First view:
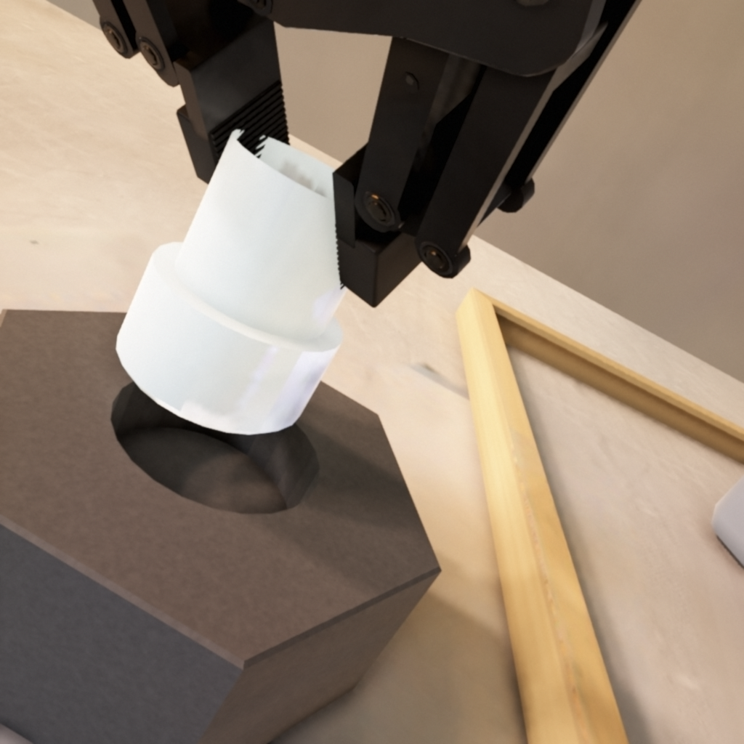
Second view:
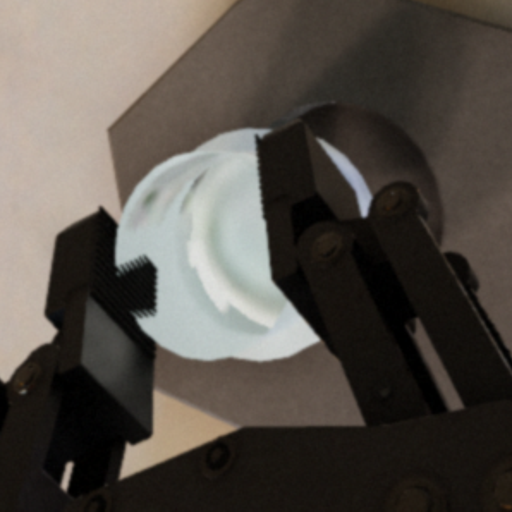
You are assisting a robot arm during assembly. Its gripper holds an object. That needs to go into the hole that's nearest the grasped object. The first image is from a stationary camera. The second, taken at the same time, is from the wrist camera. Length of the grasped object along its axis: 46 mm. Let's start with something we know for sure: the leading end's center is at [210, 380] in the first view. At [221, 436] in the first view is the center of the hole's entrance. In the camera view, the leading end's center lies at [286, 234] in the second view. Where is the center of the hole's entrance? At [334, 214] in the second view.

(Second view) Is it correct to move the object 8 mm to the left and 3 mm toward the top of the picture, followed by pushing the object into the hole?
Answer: Not yet. That move goes the wrong way. Move the object 8 mm to the right and 3 mm toward the top of the picture. Then slide it straight in.
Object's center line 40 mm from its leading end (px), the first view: [296, 199]
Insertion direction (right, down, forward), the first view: [-0.46, 0.79, 0.41]
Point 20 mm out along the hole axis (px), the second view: [309, 226]
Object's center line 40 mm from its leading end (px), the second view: [214, 254]
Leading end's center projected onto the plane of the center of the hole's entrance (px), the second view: [296, 229]
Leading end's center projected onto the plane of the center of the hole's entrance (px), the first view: [195, 411]
